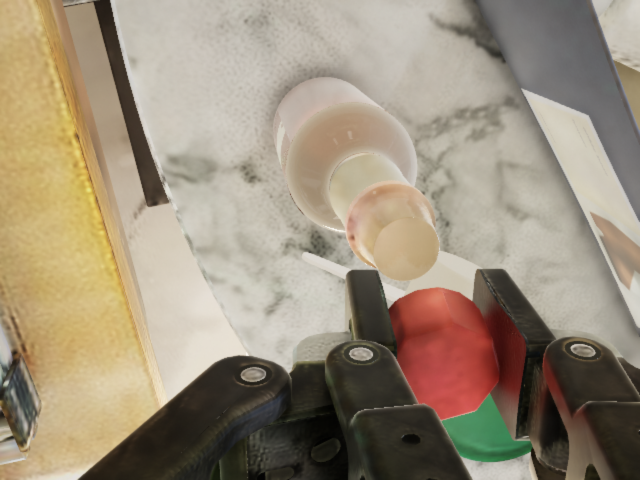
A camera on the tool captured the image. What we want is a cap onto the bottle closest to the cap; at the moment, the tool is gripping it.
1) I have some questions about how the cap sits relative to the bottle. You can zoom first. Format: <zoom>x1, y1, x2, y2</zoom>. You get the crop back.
<zoom>280, 170, 560, 450</zoom>
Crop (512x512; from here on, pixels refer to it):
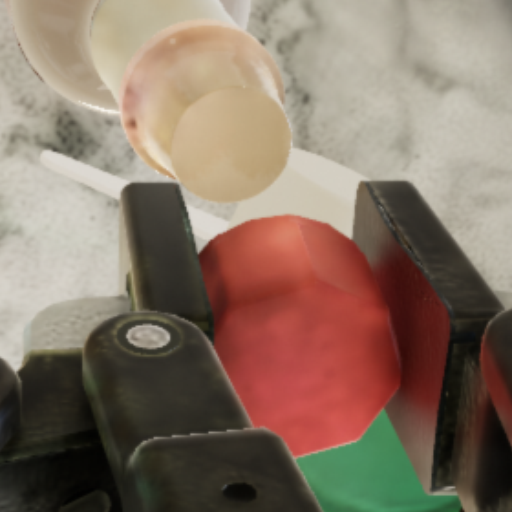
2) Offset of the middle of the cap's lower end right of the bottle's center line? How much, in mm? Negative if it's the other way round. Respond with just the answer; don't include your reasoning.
-2.7
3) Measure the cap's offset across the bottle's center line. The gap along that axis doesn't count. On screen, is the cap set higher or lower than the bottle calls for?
lower
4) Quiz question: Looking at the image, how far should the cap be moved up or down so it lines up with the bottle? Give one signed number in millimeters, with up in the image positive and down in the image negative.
+7.2 mm
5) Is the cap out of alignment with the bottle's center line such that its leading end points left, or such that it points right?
right
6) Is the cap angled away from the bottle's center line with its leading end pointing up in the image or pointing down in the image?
up
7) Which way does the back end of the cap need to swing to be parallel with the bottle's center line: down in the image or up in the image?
up
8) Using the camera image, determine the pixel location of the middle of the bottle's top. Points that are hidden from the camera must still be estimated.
[231, 146]
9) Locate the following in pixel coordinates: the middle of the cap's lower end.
[274, 301]
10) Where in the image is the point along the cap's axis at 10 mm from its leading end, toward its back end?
[289, 351]
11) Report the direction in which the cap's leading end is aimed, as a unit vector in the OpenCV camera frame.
[-0.04, -0.45, 0.89]
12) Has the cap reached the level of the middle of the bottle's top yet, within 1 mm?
no
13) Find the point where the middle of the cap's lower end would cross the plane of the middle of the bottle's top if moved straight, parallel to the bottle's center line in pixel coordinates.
[211, 193]
